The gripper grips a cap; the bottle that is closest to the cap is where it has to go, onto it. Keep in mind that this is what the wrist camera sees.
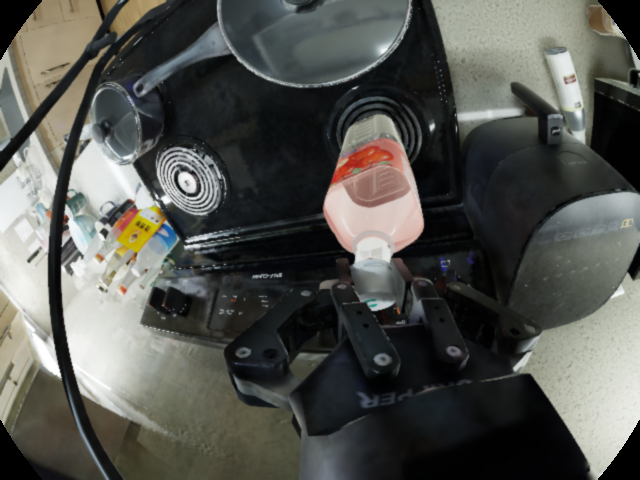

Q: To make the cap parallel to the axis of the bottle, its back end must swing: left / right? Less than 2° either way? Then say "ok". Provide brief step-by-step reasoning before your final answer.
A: Leading end at (369, 271)
20 mm back along its center line: (373, 298)
If it were straight, that would be at (367, 295)
The difference has a component of 5.4 px right
At about 1.6 px/mm, that's 5.4 / 1.6 = 3.4 mm
Its back end leans asin(3.4 / 20) = 10° that way, so its leading end points left
So: left

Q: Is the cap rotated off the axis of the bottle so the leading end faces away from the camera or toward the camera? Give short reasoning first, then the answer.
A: Leading end at (369, 271)
20 mm back along its center line: (373, 298)
If it were straight, that would be at (367, 295)
The difference has a component of 3.7 px away from the camera
At about 0.95 px/mm, that's 3.7 / 0.95 = 3.9 mm
Its back end leans asin(3.9 / 20) = 11° that way, so its leading end points toward the camera
So: toward

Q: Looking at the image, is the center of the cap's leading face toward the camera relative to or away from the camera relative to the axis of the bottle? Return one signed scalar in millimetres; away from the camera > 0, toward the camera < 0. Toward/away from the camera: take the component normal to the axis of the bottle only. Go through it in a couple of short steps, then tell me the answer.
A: Leading end at (369, 271), bottle at (371, 269)
Gap along the axis ≈ 6.5 mm
Pushed straight on, it lands at (370, 264)
Its miss has a component of 5.4 px toward the camera
Scale that way ≈ 0.99 px/mm
Offset = 5.4 / 0.99 = 5.5 mm
So: -5.5
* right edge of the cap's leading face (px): (392, 269)
